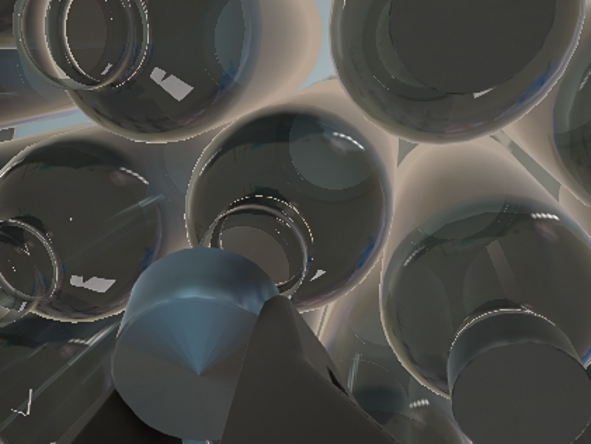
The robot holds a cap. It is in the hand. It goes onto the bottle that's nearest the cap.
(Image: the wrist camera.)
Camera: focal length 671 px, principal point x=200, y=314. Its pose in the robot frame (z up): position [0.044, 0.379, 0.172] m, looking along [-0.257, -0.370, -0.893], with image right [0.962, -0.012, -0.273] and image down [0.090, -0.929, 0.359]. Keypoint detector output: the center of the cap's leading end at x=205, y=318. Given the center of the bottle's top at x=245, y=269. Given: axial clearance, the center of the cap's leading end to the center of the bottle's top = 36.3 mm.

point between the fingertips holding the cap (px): x=217, y=362
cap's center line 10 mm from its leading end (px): x=201, y=350
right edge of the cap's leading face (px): x=285, y=318
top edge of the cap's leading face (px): x=205, y=246
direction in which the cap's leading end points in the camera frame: [0.07, -0.51, 0.85]
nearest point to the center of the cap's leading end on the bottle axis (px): x=202, y=329
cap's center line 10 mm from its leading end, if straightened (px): x=189, y=340
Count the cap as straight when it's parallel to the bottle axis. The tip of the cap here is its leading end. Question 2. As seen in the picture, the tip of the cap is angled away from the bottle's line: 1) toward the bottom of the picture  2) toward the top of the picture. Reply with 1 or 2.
2
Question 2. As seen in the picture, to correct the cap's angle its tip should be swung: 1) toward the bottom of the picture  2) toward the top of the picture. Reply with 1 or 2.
1
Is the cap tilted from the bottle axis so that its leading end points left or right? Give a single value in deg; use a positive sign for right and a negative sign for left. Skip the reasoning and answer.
-12
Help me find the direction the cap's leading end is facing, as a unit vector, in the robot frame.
[-0.20, 0.16, -0.97]
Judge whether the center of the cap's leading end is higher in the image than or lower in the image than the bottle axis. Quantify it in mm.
2.2 mm higher
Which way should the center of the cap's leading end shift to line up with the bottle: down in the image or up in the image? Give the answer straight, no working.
down
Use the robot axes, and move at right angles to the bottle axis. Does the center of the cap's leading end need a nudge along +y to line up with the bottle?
no
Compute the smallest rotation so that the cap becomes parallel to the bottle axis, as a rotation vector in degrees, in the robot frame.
[-9, -12, 0]
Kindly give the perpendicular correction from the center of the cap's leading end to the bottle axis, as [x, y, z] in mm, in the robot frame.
[-0.7, -2.2, 0.0]
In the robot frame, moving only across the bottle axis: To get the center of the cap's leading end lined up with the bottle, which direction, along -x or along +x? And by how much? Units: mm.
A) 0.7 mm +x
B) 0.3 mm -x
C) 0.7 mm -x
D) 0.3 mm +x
C
